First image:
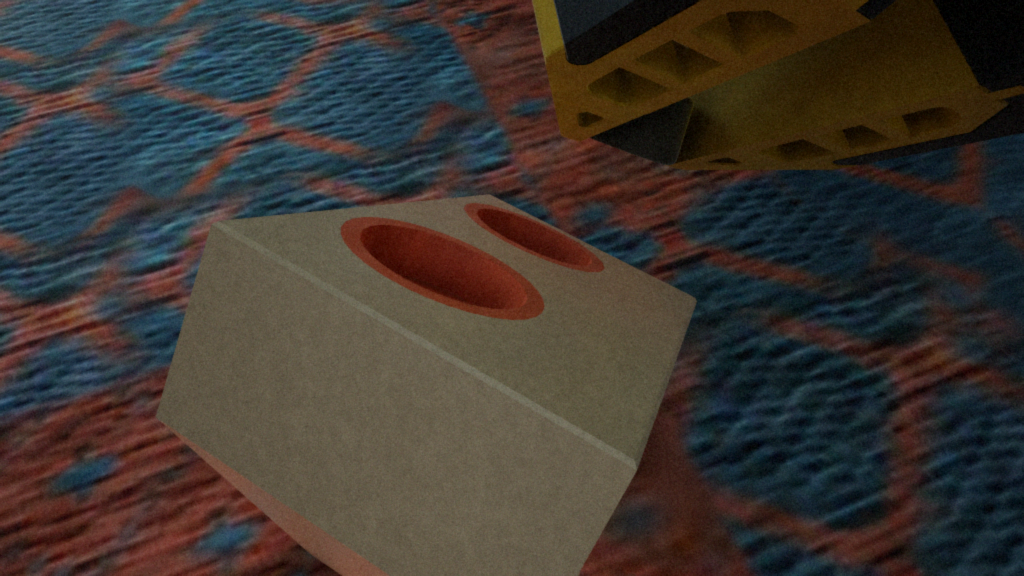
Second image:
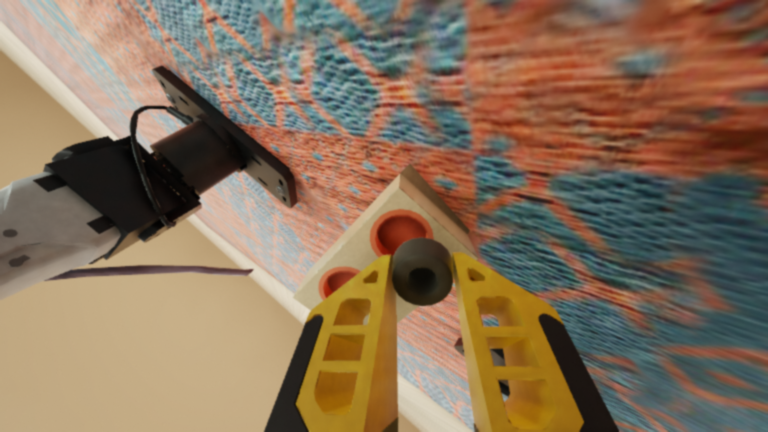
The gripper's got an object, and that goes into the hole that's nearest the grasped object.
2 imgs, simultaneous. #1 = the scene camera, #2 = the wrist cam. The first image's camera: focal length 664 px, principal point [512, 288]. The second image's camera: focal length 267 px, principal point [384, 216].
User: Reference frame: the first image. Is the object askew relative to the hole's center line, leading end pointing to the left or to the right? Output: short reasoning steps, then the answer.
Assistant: Leading end at [616, 145]
10 mm back along its center line: [634, 99]
If it were straight, that would be at [637, 100]
The difference has a component of 3.1 px to the left
At about 4.85 px/mm, that's 3.1 / 4.85 = 0.6 mm
Its tail end leans asin(0.6 / 10) = 3° that way, so its leading end points to the right
Answer: right

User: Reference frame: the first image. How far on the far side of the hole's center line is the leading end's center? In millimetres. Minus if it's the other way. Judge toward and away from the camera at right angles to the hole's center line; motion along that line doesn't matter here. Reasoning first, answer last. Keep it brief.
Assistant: The first image: leading end at [616, 145], hole at [534, 236]
The second image: leading end at [422, 263], hole at [401, 239]
Let g be the gap along the axis, d the offset away from the first image's camera, and s the offset to the right in the first image
s ≈ 7.7 mm
In the first image it looks 24.4 mm out along the axis: 0.98 g + 0.21 d - 0.01 s = 24.4
In the second image it looks 10.1 mm out along the axis: 0.45 g - 0.78 d + 0.44 s = 10.1
Solving: g = 23.9 mm, d = 5.2 mm
Answer: +5.2

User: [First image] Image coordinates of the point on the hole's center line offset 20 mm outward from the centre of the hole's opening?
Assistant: [574, 149]

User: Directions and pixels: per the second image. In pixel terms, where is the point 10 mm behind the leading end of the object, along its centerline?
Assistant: [422, 276]

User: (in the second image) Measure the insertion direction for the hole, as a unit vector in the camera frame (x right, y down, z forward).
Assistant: [0.08, -0.37, 0.93]

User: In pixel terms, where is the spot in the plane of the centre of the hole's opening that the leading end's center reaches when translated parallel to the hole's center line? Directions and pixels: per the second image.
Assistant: [419, 238]

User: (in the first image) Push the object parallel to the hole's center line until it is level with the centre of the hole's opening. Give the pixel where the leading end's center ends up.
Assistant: [569, 246]

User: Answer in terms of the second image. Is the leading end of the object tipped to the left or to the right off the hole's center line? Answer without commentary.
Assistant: right
